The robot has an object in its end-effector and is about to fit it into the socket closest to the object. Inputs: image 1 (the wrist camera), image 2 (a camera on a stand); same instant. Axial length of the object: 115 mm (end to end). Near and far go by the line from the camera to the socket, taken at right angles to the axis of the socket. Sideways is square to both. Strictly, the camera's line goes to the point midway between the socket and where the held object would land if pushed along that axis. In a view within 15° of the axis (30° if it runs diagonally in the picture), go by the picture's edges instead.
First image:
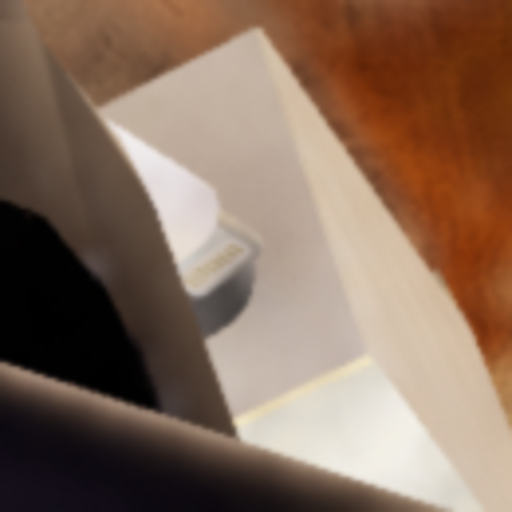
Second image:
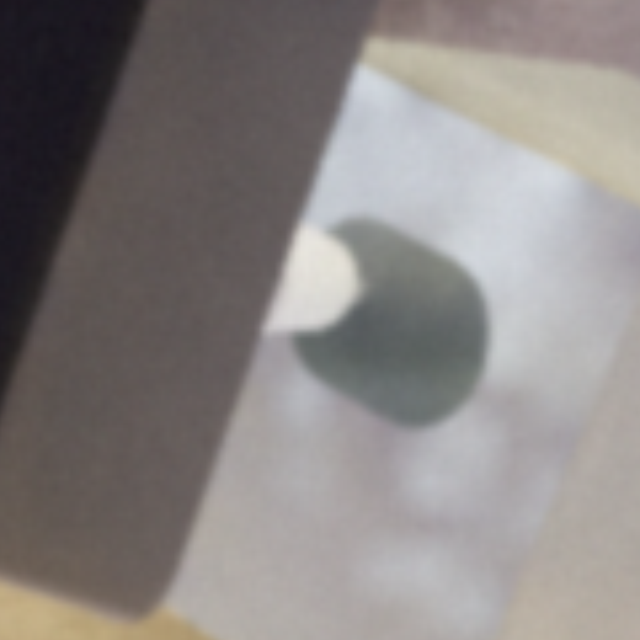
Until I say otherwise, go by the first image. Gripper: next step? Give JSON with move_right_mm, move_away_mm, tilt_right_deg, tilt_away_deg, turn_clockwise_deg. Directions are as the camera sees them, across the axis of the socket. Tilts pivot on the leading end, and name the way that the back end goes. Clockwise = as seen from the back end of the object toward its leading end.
{"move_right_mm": -4.5, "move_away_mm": 2.3, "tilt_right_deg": 15, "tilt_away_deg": 3, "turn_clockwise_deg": 0}
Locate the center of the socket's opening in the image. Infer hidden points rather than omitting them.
x=171, y=296
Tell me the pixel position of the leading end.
x=232, y=270
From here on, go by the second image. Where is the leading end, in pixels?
x=317, y=268
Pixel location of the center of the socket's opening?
x=387, y=322
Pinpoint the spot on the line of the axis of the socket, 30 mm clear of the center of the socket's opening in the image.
x=67, y=324
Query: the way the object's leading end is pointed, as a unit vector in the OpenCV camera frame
[0.34, 0.06, 0.94]
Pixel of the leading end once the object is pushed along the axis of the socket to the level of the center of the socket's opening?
x=323, y=269
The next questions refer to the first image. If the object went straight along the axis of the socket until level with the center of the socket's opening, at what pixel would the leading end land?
x=236, y=275
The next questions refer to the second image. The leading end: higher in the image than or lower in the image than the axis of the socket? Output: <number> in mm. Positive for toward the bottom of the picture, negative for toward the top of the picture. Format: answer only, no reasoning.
-2.9
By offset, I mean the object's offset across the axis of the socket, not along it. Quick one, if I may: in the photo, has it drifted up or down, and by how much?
Up, 2.9 mm
